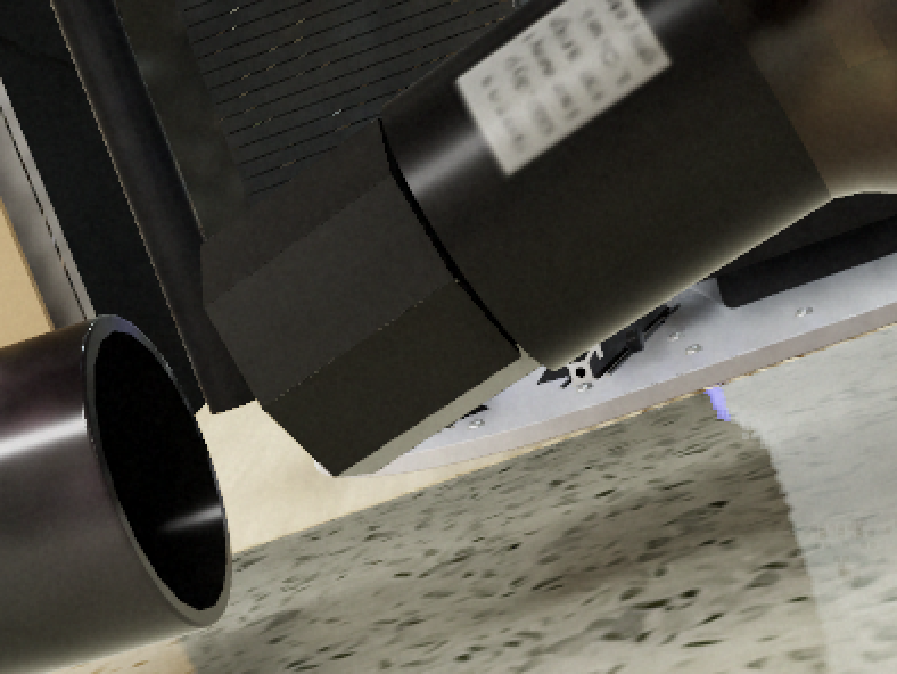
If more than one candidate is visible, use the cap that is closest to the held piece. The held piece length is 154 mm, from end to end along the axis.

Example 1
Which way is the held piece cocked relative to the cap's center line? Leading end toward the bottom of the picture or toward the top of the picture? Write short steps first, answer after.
Leading end at (288, 363)
50 mm back along its center line: (724, 66)
If it were straight, that would be at (782, 207)
The difference has a component of 148.5 px toward the top of the picture
At about 11.04 px/mm, that's 148.5 / 11.04 = 13.5 mm
Its back end leans asin(13.5 / 50) = 16° that way, so its leading end points toward the bottom of the picture
Answer: down
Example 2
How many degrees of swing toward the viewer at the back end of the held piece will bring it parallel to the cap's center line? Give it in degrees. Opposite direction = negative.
-6
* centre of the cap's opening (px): (163, 471)
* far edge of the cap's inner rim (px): (203, 455)
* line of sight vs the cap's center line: 71°
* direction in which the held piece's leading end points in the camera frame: [-0.82, 0.50, 0.28]
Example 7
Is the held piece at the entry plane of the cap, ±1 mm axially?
no
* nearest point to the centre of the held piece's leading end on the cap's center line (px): (309, 426)
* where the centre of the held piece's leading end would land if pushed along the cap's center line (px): (141, 409)
